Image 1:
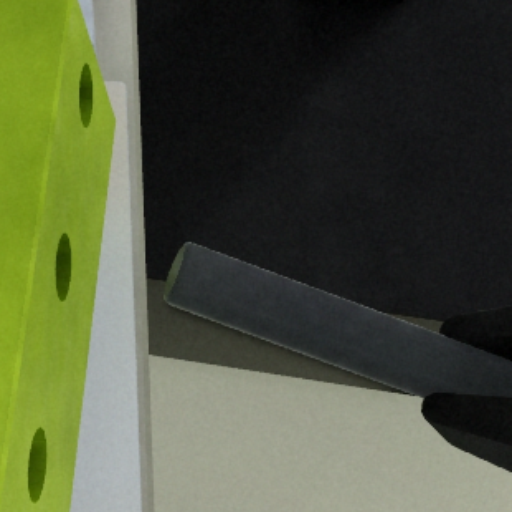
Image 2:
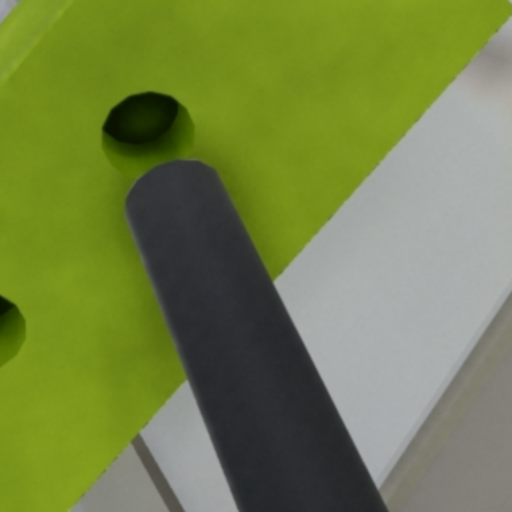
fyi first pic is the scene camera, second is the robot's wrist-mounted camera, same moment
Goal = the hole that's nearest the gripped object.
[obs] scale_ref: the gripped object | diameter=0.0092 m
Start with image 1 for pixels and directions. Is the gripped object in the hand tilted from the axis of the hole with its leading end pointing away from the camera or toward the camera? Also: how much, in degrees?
Toward, 18°
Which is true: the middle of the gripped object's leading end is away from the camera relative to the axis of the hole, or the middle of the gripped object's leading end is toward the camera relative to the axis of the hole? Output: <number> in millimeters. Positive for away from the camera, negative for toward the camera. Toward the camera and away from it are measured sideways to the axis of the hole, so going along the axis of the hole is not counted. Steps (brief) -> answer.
Image 1: leading end at (174, 271), hole at (63, 267)
Image 2: leading end at (171, 192), hole at (148, 136)
Let g be the gap along the axis, d the offset away from image 1's camera, and s the offset downward in image 1
s ≈ -0.1 mm
In image 1 it looks 15.2 mm out along the axis: 0.97 g + 0.23 d = 15.2
In image 2 it looks 0.2 mm across the axis (right is positive): 0.8 d - 0.6 s = 0.2
Solving: g = 15.6 mm, d = 0.2 mm
Answer: +0.2
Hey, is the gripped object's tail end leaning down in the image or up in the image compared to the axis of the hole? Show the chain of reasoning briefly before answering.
Leading end at (174, 271)
30 mm back along its center line: (378, 346)
If it were straight, that would be at (406, 280)
The difference has a component of 69.1 px down in the image
At about 7.51 px/mm, that's 69.1 / 7.51 = 9.2 mm
Its tail end leans asin(9.2 / 30) = 18° that way, so its leading end points up in the image
Answer: Down
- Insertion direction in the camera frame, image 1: [-0.95, -0.03, 0.30]
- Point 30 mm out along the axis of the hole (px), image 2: (195, 264)
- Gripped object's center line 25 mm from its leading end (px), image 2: (277, 430)
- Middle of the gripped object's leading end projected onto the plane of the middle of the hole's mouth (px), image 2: (150, 136)
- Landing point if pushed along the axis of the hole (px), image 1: (63, 266)
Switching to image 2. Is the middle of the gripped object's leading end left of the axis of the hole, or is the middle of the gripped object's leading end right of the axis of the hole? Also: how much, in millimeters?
Right, 0.2 mm
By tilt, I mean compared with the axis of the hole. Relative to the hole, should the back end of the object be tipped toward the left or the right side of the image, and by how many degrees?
Toward the left side, 3 degrees
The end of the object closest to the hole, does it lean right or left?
It leans left.
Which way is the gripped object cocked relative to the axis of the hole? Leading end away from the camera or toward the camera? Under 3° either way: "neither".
Toward
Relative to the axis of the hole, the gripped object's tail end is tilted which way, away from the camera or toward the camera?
Away
